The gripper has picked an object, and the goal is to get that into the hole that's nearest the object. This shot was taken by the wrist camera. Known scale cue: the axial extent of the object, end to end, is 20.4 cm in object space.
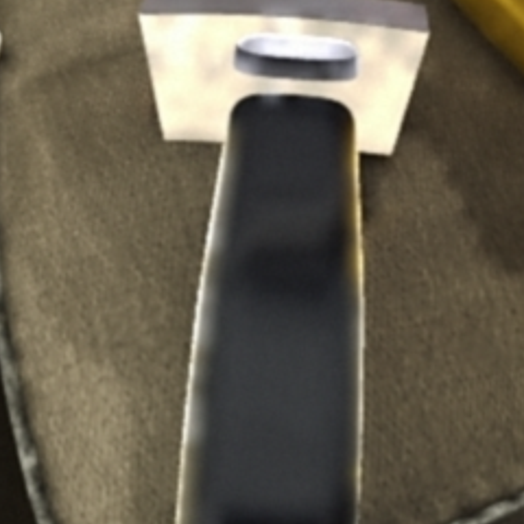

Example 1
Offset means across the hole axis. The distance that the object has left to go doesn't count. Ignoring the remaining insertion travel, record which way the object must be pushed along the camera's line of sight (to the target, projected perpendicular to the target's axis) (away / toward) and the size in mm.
Toward, 7.4 mm
